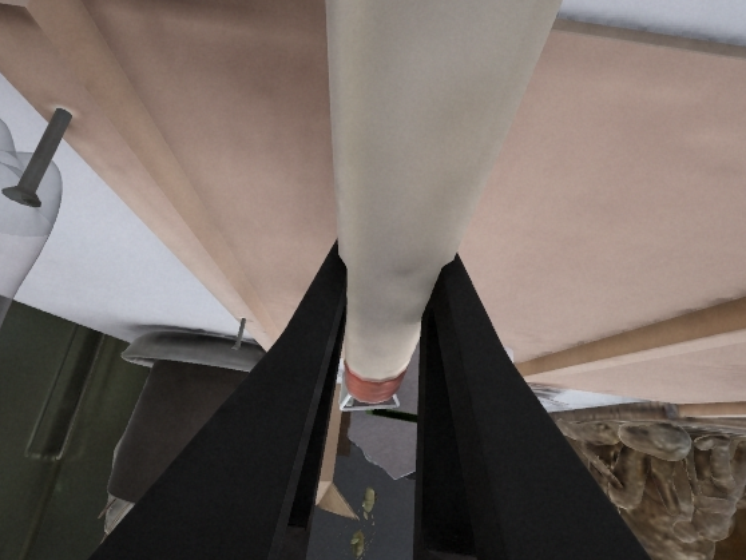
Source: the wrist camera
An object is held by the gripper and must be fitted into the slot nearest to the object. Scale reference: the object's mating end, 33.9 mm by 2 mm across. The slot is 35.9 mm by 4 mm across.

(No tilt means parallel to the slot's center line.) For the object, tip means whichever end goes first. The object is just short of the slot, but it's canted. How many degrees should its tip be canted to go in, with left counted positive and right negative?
+2°
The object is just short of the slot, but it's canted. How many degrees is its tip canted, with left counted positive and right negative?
-2°
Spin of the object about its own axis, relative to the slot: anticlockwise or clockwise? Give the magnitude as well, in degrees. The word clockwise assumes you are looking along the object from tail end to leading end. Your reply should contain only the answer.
13° anticlockwise
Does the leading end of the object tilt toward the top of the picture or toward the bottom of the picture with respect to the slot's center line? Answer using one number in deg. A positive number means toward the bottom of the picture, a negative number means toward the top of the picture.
10
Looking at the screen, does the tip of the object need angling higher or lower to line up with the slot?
Higher
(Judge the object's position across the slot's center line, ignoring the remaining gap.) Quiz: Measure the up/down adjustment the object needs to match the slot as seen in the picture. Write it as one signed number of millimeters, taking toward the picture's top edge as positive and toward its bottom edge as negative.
-4.3 mm
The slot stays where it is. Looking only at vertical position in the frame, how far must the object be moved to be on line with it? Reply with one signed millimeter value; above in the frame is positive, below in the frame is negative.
-4.3 mm
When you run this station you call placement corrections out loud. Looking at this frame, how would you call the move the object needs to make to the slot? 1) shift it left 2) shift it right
2
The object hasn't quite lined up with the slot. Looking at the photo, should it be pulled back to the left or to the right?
It should be pulled back to the right.
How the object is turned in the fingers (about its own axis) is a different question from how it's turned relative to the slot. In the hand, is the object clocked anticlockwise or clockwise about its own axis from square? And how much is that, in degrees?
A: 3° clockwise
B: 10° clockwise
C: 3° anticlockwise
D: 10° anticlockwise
D
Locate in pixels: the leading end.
[368, 408]
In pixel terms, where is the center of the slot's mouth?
[402, 416]
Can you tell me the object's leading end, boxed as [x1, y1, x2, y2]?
[343, 405, 394, 411]
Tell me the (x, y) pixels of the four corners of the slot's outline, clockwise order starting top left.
[372, 406], [434, 418], [433, 425], [371, 414]
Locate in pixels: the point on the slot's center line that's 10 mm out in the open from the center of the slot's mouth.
[405, 415]
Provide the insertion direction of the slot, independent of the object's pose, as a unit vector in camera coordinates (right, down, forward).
[-0.04, 0.34, 0.94]
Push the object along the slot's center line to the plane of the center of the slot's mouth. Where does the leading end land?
[368, 408]
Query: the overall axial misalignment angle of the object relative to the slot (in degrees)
10
